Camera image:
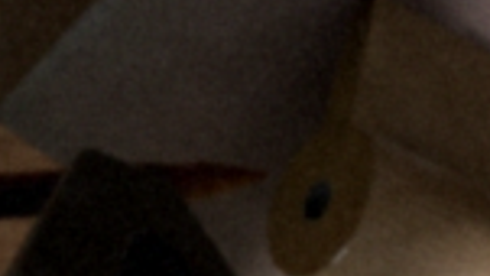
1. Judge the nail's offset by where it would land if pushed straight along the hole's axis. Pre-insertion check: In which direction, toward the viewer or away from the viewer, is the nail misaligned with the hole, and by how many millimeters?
Toward the viewer, 2 mm

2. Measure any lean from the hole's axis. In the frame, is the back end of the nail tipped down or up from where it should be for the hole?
down

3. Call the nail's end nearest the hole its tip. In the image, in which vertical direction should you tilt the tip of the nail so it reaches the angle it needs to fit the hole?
Down

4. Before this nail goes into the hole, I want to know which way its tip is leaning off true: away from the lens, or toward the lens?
Away from the lens
